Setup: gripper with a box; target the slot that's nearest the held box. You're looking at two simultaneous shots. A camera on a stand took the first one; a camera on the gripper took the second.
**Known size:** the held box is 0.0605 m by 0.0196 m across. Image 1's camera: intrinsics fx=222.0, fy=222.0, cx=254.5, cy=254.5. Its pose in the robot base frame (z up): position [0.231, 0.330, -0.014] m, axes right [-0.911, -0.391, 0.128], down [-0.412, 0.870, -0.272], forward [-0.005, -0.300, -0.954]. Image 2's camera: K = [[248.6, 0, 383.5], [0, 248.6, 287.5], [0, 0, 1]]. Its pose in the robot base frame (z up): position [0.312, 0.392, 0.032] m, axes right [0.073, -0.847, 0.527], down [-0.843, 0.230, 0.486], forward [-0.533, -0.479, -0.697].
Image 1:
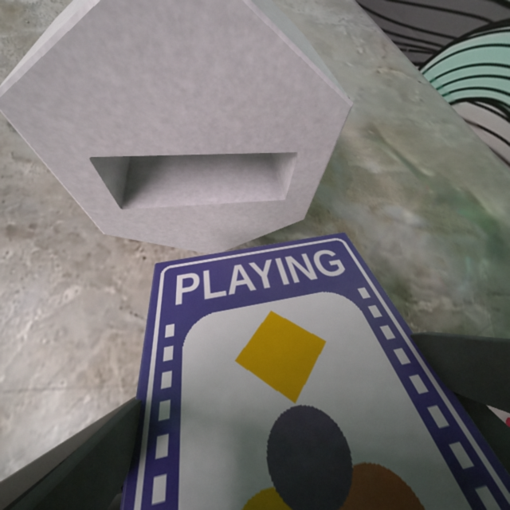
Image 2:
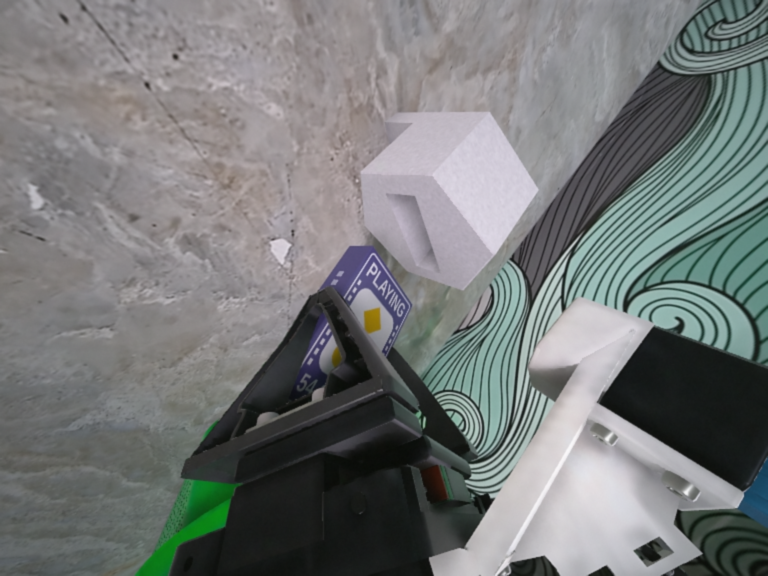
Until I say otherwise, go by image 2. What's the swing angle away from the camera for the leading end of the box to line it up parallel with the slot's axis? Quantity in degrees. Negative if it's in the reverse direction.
-8
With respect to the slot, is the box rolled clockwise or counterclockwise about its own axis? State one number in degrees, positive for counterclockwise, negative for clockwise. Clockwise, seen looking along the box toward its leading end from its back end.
5
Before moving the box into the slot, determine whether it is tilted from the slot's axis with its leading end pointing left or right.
left
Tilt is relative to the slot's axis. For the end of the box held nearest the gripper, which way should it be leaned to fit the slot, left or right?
left
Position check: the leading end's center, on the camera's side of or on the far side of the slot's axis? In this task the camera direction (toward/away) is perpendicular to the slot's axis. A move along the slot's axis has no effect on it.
far side
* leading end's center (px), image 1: (254, 265)
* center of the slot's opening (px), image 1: (204, 182)
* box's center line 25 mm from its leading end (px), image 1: (272, 336)
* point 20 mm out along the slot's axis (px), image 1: (208, 228)
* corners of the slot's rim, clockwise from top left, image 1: (87, 157), (298, 152), (285, 199), (120, 209)
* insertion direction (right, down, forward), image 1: [-0.16, -0.86, 0.49]
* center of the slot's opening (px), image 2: (415, 237)
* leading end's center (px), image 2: (383, 277)
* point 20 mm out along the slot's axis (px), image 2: (397, 259)
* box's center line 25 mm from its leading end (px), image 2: (366, 308)
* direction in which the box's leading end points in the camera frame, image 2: [0.44, -0.79, 0.43]
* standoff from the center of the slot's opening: 27.5 mm
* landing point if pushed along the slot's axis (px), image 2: (407, 249)
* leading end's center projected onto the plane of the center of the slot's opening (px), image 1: (243, 205)
